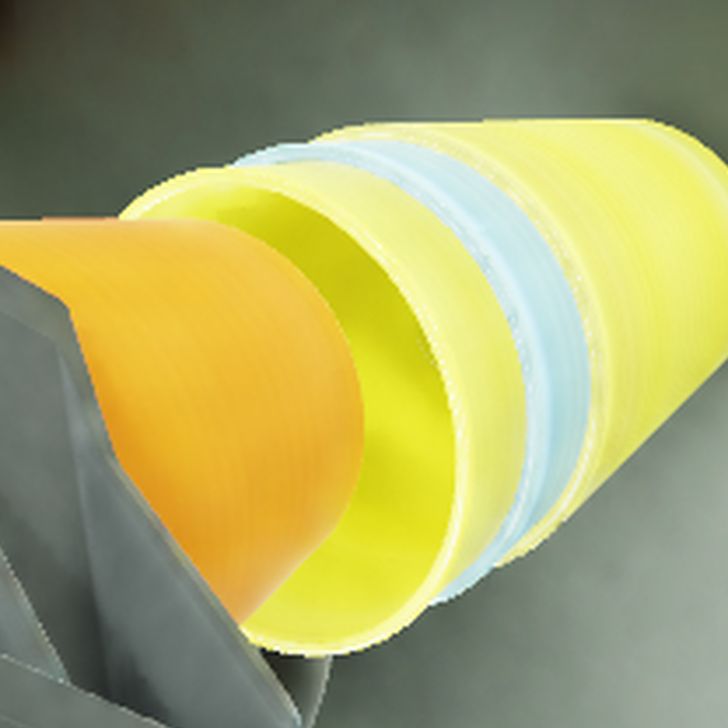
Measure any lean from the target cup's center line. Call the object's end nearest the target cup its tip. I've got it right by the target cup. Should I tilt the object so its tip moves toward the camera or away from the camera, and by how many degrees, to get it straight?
Tip toward the camera, 8°

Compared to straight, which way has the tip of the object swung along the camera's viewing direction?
Away from the camera

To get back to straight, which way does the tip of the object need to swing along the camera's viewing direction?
Toward the camera

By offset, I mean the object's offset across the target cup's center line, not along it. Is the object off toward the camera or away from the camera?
toward the camera

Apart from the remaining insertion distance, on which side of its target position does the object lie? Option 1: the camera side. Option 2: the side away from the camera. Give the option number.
1

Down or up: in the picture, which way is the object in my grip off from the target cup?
up
